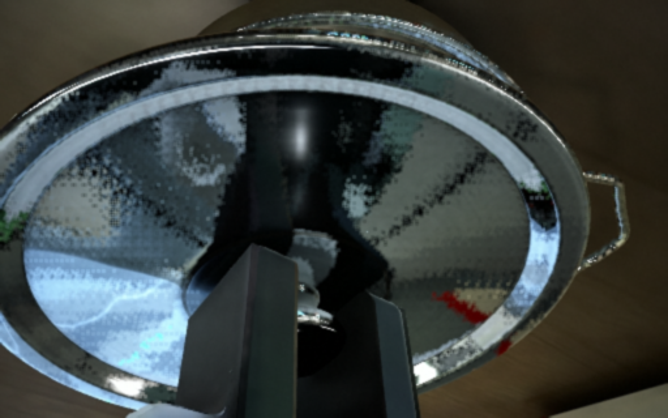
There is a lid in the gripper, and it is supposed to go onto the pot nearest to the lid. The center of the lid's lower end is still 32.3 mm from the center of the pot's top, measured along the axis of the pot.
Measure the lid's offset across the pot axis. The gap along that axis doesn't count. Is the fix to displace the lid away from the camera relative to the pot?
Yes

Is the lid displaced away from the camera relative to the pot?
No

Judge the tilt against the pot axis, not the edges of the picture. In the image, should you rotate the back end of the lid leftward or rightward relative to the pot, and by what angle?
Leftward, 4.3°

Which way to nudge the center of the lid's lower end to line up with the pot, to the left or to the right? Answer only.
Right

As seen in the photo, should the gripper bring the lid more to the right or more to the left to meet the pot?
It should bring it more to the right.

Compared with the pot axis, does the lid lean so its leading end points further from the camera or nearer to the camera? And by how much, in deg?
Nearer, 7.7 deg

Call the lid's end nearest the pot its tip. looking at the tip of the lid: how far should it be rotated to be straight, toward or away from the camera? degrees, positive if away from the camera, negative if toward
+7.7°
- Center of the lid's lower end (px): (287, 284)
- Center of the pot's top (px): (331, 227)
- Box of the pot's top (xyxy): [100, 12, 559, 362]
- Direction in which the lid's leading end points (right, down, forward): [-0.10, -0.74, 0.66]
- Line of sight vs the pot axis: 42.2 deg
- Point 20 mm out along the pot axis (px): (333, 294)
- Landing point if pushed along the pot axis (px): (291, 168)
